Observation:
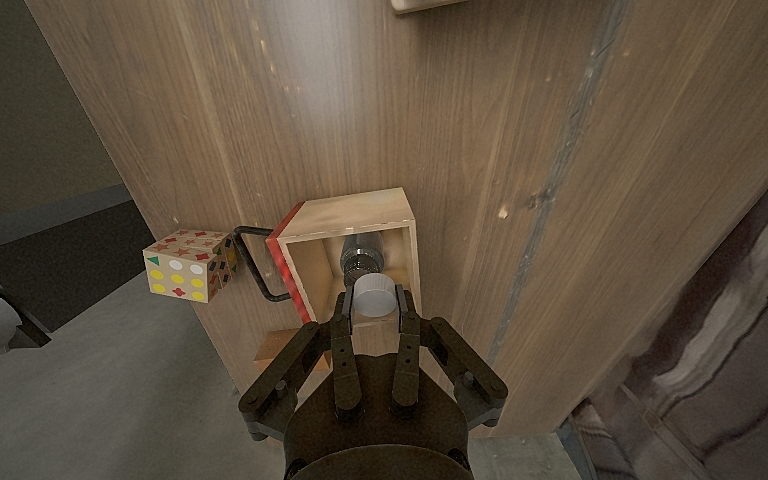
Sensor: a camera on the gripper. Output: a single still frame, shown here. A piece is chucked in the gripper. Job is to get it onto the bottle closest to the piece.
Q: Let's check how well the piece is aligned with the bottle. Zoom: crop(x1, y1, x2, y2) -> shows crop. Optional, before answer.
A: crop(310, 220, 420, 330)
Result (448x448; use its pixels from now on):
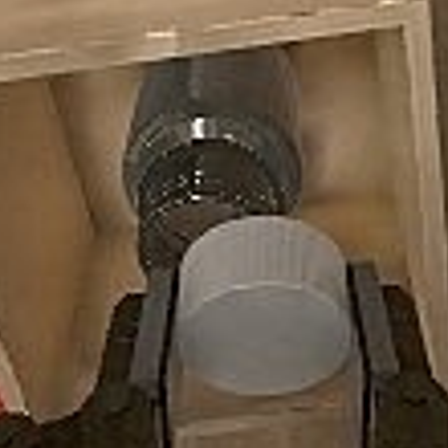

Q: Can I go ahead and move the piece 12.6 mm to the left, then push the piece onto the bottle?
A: No. Swing the piece's rear end 8° toward the viewer, pivoting on its leading end. Then make that move, and push it straight on.
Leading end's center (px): [263, 274]
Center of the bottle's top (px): [207, 253]
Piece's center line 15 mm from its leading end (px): [264, 330]
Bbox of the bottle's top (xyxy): [135, 194, 280, 307]
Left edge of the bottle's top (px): [134, 252]
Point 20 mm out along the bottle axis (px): [203, 316]
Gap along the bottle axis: 7.3 mm
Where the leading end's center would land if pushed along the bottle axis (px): [263, 253]
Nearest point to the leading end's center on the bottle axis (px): [206, 275]
